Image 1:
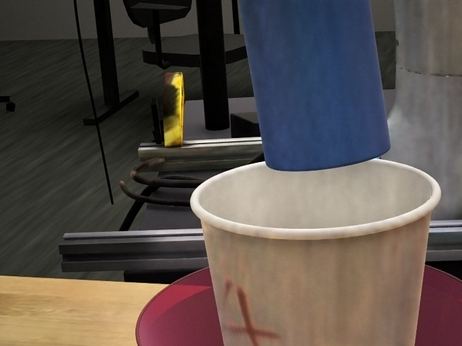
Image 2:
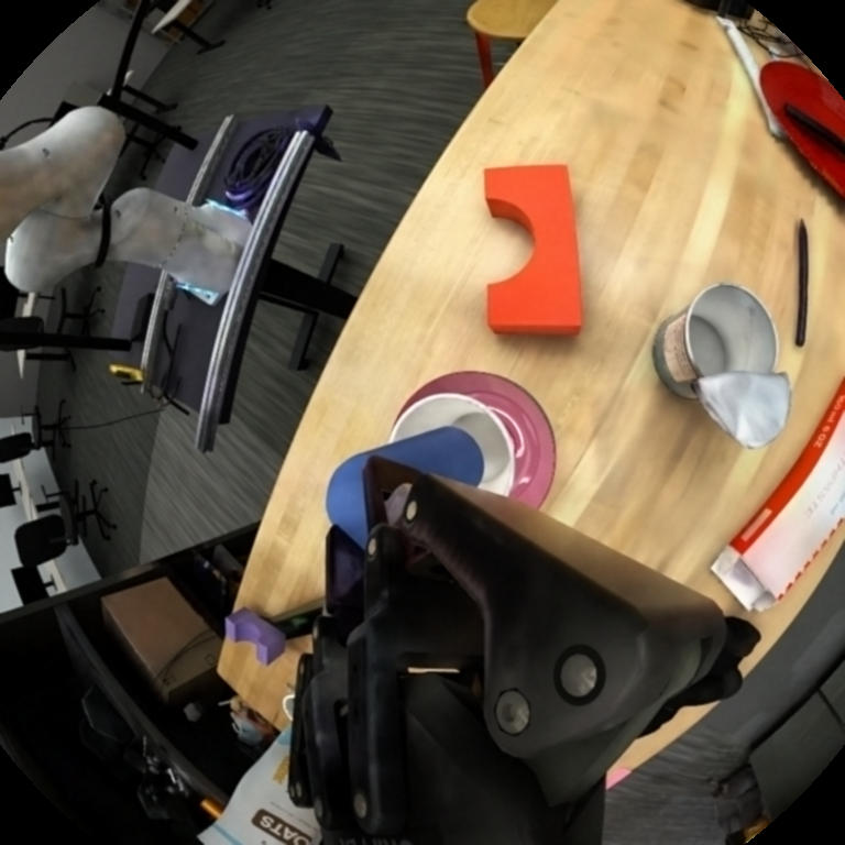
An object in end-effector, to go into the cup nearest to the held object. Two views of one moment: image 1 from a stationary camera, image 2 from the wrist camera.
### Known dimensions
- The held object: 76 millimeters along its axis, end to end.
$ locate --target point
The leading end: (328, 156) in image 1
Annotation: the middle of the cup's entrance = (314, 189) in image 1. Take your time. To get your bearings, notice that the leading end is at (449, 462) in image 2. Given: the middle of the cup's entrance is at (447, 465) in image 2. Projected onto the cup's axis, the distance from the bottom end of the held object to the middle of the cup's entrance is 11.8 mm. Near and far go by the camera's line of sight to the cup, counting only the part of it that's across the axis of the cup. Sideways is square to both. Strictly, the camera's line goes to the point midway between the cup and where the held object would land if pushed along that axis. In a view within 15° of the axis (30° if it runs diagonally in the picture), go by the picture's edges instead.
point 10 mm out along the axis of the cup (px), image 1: (313, 159)
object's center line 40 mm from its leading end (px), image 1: (310, 31)
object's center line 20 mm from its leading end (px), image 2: (433, 471)
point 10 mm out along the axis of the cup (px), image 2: (442, 467)
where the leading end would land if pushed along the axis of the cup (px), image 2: (455, 459)
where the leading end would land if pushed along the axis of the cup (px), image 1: (329, 191)
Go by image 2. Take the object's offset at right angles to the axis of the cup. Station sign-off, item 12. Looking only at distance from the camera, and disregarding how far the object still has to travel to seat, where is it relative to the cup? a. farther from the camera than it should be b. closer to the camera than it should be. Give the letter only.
b
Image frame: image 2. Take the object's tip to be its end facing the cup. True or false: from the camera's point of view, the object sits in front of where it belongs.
True
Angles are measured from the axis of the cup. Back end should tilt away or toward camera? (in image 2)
toward
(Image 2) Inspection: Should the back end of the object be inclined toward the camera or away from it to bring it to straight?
The back end should be inclined 8° toward the camera.
